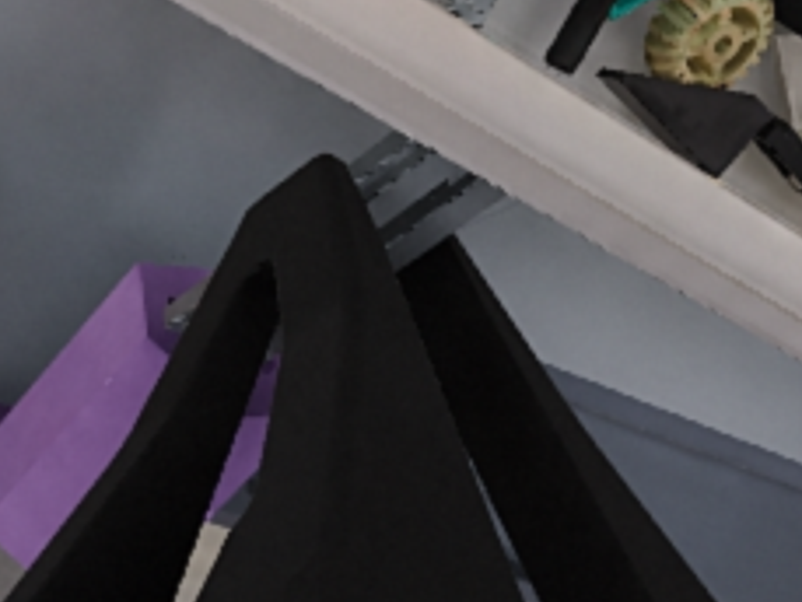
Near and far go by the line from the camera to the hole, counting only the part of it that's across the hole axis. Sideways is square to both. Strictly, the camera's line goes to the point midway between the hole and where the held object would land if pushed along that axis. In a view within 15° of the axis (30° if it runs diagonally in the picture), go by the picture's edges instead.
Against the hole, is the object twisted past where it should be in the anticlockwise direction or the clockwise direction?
anticlockwise
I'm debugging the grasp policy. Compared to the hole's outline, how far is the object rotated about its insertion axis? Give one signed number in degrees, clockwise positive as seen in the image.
-10°
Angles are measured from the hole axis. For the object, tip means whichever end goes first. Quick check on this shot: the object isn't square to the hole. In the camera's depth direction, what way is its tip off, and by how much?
Away from the camera, 12°
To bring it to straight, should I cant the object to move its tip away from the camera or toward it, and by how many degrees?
Tip toward the camera, 12°
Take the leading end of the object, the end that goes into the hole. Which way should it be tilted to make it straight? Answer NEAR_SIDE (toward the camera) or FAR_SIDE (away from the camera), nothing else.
NEAR_SIDE
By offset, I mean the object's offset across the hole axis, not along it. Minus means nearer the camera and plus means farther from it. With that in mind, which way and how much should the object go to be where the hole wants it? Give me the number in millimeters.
+4.7 mm
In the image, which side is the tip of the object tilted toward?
Left
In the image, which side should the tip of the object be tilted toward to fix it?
Right
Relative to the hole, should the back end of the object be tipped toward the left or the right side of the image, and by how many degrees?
Toward the left side, 9 degrees
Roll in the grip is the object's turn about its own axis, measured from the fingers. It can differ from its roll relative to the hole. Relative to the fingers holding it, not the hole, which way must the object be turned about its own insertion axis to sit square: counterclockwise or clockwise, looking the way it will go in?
Clockwise
